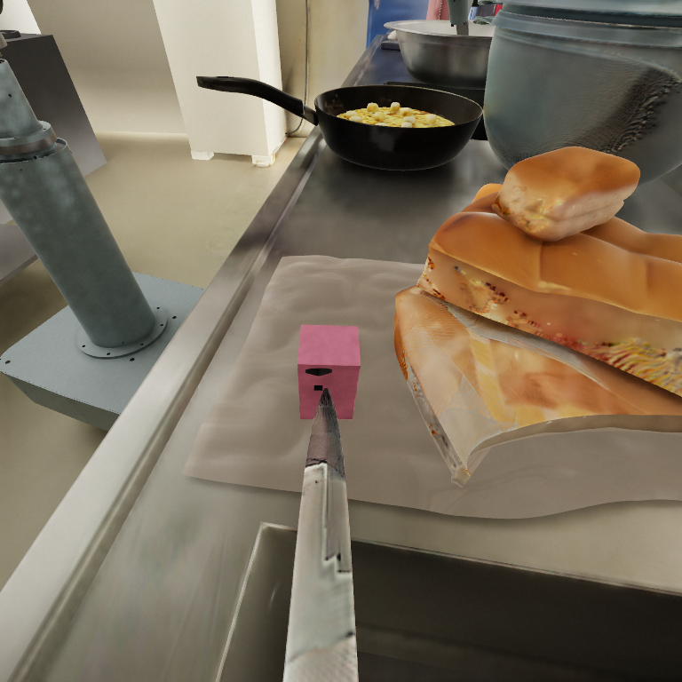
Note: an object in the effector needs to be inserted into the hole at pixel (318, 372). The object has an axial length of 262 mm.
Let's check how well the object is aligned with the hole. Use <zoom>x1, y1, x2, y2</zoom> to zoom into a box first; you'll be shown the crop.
<zoom>270, 340, 370, 440</zoom>
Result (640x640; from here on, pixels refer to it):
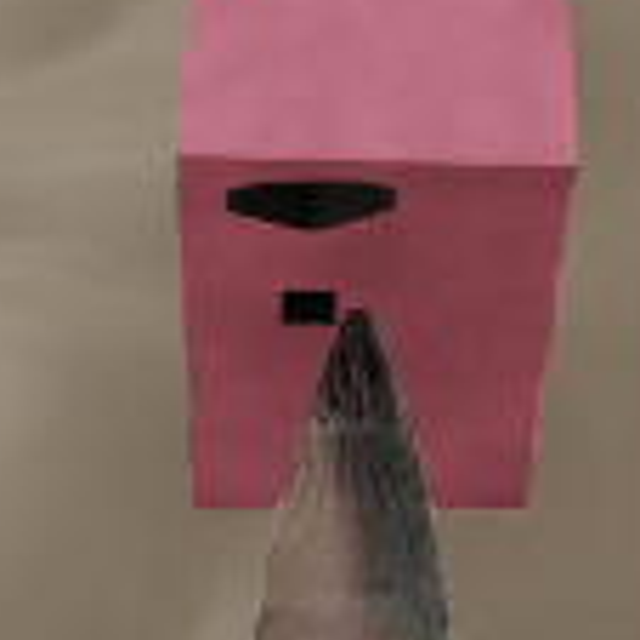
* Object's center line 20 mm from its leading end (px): x=356, y=448
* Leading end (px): x=359, y=315
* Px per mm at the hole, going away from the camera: 6.9
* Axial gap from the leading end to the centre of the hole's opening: 7.3 mm
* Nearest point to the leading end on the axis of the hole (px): x=308, y=270
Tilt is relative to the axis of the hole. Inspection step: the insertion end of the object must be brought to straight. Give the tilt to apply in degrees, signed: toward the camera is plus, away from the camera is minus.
21°
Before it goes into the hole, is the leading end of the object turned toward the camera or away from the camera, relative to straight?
away
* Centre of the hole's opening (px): x=310, y=206
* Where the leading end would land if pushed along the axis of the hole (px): x=360, y=251
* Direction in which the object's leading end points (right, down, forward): [-0.03, -0.43, 0.90]
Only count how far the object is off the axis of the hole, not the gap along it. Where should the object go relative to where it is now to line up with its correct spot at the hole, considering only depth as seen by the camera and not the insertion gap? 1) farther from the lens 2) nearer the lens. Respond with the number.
2
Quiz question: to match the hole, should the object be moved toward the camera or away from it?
Toward it
